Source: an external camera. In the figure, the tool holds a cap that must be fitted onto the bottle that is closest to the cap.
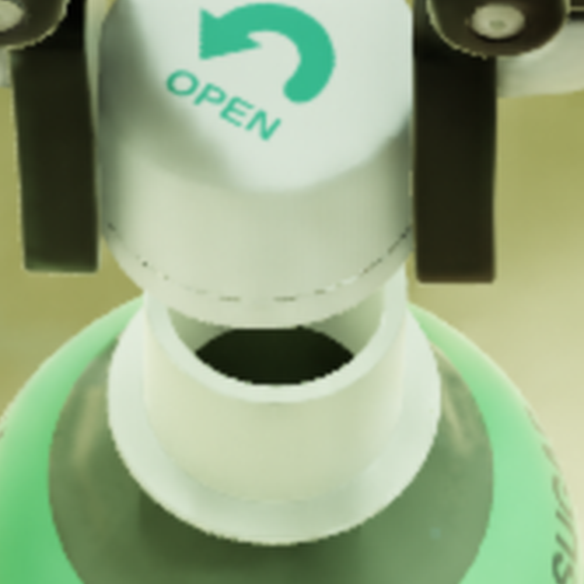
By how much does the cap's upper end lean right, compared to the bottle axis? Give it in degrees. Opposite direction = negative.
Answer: -1
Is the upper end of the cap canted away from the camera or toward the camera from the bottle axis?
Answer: Away
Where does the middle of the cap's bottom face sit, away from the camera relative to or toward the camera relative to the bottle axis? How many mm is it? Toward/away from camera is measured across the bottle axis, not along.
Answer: Toward, 6.1 mm
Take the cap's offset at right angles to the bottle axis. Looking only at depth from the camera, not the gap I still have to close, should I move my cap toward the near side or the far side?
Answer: Toward the far side.
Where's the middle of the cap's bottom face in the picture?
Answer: (261, 190)
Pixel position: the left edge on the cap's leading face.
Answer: (93, 190)
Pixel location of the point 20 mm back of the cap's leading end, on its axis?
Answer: (258, 62)
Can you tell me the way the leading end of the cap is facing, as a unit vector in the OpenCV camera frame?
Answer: [0.04, 0.56, 0.83]
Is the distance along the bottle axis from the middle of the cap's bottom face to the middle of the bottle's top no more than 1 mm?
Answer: No
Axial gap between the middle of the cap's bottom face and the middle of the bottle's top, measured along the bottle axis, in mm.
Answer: 28.2 mm
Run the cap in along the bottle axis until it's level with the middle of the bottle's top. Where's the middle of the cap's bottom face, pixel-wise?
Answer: (260, 344)
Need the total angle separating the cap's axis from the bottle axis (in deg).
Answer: 4 deg
